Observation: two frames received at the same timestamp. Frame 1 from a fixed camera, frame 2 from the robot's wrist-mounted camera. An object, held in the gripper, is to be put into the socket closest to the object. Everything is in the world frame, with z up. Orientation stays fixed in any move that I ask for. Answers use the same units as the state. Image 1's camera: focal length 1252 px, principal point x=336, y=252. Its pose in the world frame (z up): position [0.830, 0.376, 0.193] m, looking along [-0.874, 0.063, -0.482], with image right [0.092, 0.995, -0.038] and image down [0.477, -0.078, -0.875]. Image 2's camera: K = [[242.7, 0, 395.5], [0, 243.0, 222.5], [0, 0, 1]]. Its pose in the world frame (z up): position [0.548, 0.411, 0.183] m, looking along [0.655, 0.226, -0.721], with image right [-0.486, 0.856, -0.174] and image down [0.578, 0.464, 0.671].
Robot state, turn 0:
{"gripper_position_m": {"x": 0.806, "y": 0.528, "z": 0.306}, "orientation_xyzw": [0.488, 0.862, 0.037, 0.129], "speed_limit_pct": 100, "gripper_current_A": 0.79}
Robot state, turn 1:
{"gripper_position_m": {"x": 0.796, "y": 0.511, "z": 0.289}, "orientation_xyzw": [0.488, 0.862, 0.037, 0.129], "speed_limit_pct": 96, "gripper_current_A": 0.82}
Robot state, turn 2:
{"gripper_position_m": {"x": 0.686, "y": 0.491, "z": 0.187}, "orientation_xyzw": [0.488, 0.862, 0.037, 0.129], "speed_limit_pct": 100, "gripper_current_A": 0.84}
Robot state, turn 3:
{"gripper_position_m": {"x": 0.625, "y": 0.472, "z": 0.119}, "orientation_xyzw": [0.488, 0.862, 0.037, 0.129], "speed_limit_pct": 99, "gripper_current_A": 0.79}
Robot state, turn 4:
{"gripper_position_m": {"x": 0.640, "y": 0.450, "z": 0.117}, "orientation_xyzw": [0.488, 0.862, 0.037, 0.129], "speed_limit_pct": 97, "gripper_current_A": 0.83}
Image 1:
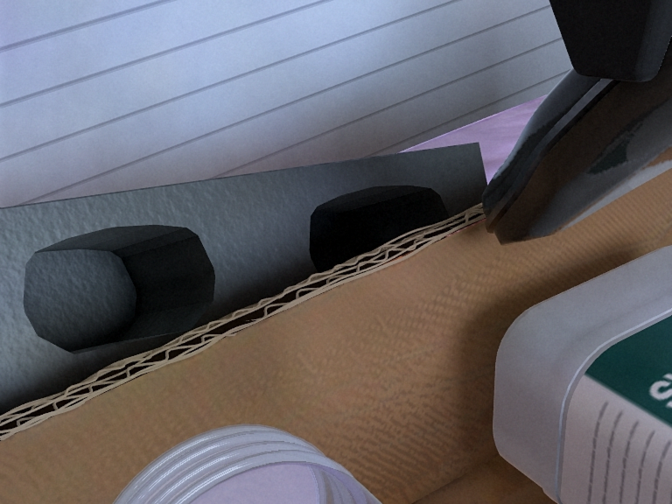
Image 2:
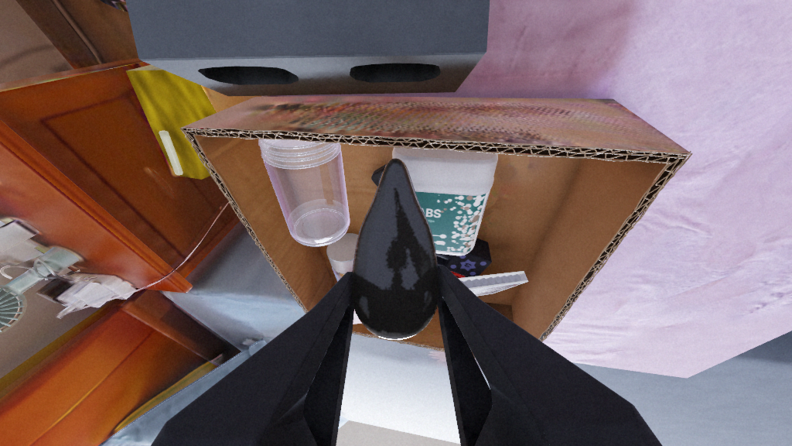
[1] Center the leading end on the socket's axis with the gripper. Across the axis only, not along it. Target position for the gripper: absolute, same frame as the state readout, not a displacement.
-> {"x": 0.638, "y": 0.450, "z": 0.120}

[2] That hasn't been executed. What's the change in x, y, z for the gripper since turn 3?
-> {"x": 0.015, "y": -0.022, "z": -0.002}

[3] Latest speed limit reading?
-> 97%
